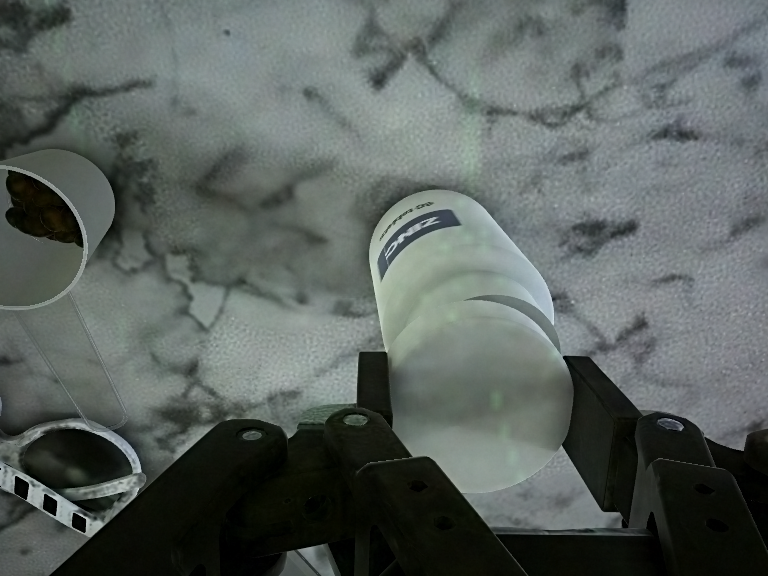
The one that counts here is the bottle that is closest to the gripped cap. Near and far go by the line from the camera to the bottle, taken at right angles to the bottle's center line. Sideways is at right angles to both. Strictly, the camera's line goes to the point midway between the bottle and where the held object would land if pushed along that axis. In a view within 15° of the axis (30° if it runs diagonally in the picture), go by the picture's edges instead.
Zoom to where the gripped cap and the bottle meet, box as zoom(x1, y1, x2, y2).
zoom(320, 210, 680, 570)
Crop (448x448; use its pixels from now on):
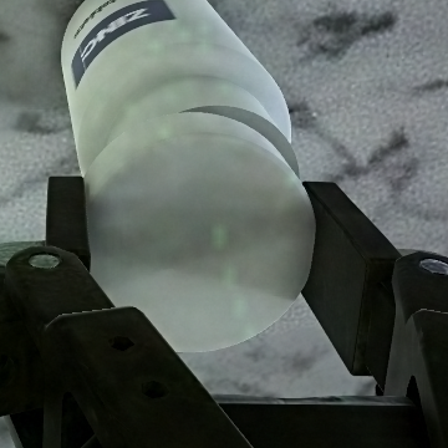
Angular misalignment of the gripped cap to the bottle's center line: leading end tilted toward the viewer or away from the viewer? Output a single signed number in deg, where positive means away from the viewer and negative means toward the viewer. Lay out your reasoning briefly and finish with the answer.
If it were straight, the gripped cap would be seen about 33° from end-on
It's seen about 26° from end-on
Its tail end leans 33 - 26 = 7° toward the viewer, so its leading end points away from the viewer
So: +7
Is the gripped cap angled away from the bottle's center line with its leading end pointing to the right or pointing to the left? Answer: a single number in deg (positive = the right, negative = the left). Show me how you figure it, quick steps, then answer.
Leading end at x=186, y=219
10 mm back along its center line: x=194, y=241
If it were straight, that would be at x=196, y=245
The difference has a component of 0.2 px to the left
At about 5.12 px/mm, that's 0.2 / 5.12 = 0.0 mm
Its tail end leans asin(0.0 / 10) = 0° that way
So: 0
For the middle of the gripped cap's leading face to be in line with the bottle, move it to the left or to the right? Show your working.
Leading end at x=186, y=219, bottle at x=207, y=192
Gap along the axis ≈ 8.1 mm
Pushed straight on, it lands at x=178, y=200
Its miss has a component of 29.7 px to the left
Scale that way ≈ 4.65 px/mm
Offset = 29.7 / 4.65 = 6.4 mm
So: right
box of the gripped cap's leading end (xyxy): [73, 111, 298, 319]
